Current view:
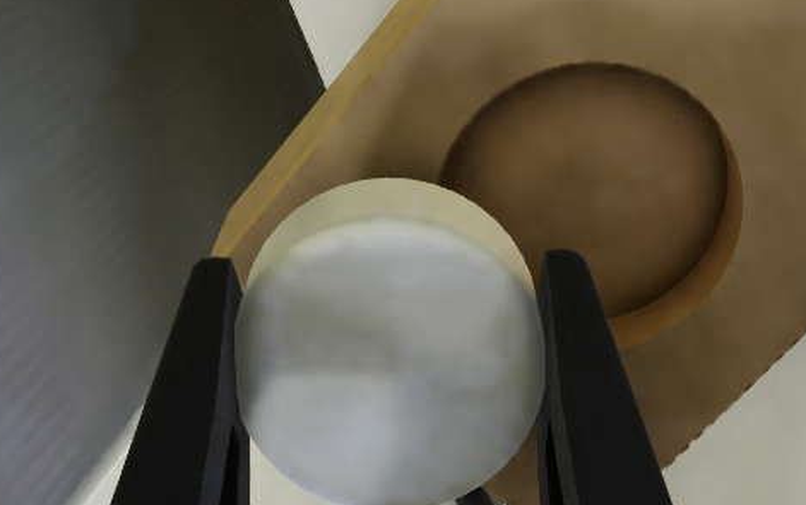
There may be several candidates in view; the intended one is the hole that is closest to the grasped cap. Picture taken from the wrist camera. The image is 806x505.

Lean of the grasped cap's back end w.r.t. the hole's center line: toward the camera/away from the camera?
toward
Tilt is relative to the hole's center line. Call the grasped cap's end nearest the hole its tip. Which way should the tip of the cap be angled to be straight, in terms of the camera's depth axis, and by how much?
Toward the camera, 4.7°
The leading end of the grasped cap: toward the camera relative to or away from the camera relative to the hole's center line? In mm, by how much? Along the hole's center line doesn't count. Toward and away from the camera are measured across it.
away, 3.7 mm
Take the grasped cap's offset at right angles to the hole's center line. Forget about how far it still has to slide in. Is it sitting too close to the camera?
No
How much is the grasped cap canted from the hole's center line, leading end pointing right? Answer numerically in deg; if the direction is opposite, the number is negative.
-1.5
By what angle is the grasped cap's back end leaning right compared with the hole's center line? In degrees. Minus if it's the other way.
+1.5
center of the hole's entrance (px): (587, 213)
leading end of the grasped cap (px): (389, 322)
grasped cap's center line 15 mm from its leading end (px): (387, 372)
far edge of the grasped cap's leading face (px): (406, 457)
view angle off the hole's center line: 19.9°
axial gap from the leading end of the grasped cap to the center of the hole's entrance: 16.5 mm
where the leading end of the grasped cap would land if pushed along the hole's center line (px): (394, 264)
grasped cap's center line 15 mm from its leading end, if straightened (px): (384, 385)
